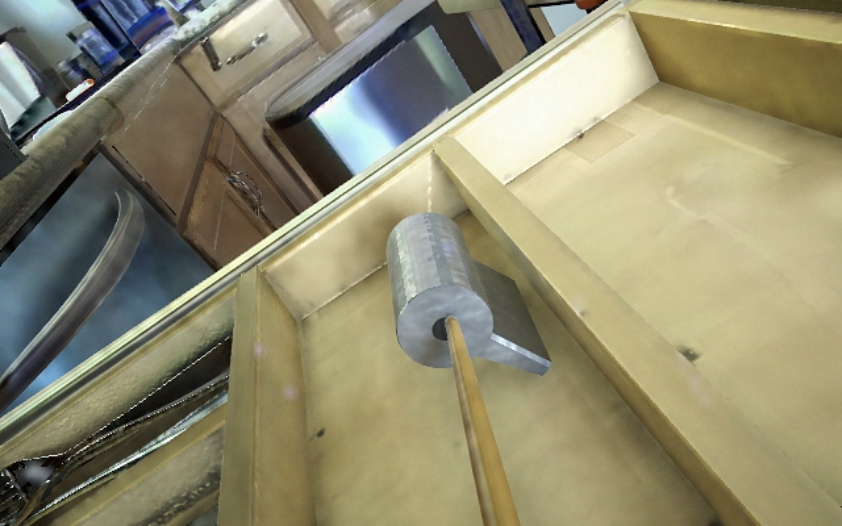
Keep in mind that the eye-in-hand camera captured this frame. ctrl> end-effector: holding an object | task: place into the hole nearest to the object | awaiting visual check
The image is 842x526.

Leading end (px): x=451, y=320
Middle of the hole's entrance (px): x=445, y=328
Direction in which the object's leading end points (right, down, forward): [-0.09, -0.45, 0.89]
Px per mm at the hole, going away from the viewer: 3.2
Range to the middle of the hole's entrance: 18.2 cm
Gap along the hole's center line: 2.6 mm
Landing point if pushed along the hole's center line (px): x=449, y=315
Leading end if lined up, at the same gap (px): x=446, y=334
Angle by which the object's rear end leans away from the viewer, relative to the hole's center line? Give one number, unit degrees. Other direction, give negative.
-1
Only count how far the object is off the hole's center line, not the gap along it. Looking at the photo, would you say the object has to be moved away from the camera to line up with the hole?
Yes
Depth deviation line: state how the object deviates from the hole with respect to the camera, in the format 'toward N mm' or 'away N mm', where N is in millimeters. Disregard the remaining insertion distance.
toward 3.8 mm
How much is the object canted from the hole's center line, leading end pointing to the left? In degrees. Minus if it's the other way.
0
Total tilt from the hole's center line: 1 degree
